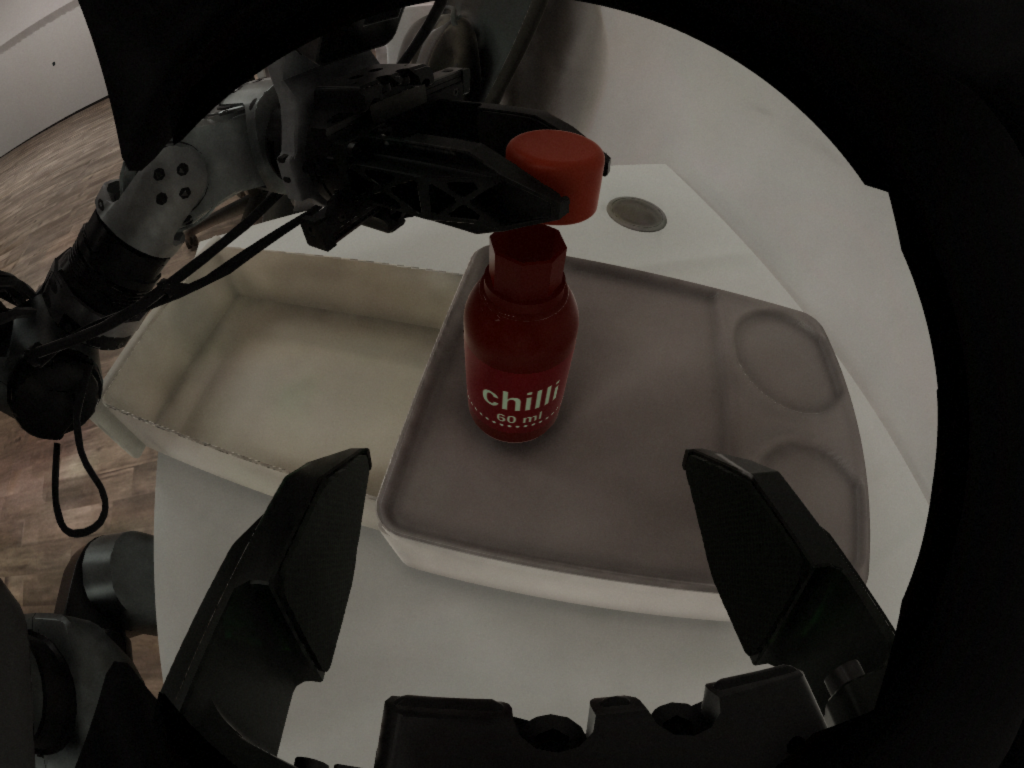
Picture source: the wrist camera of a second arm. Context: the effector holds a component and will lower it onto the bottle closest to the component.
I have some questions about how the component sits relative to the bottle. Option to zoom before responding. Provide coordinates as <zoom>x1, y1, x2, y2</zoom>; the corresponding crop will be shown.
<zoom>420, 100, 630, 310</zoom>
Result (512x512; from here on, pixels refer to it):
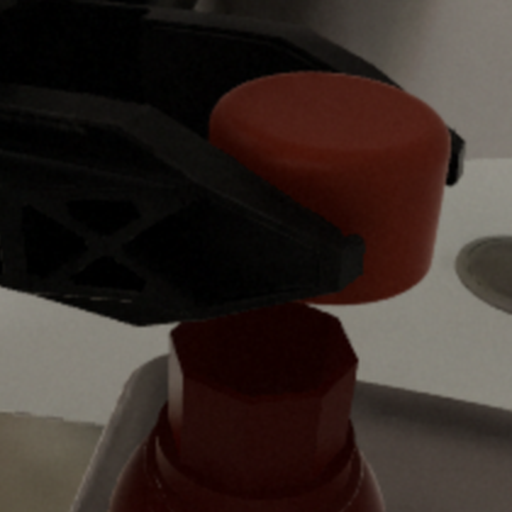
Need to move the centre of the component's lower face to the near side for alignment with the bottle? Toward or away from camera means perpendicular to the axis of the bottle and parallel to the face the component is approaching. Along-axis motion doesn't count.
Yes
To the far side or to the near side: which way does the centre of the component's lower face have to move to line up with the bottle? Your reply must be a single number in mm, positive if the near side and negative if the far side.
12
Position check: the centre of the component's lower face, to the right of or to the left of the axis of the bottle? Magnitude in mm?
6 mm right
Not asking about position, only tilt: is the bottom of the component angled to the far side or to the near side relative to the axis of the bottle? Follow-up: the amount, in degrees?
1° to the near side
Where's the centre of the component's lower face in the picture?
(319, 244)
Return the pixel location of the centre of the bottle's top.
(264, 345)
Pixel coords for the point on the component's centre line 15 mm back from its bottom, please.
(329, 146)
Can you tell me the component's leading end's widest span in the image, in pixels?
227
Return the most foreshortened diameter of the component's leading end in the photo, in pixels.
112
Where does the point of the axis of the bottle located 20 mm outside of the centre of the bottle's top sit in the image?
(276, 216)
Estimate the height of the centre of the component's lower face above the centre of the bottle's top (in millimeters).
9
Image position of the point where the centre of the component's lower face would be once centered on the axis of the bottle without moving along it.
(269, 290)
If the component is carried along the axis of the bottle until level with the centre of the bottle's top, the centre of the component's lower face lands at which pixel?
(313, 298)
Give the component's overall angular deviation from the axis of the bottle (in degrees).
1
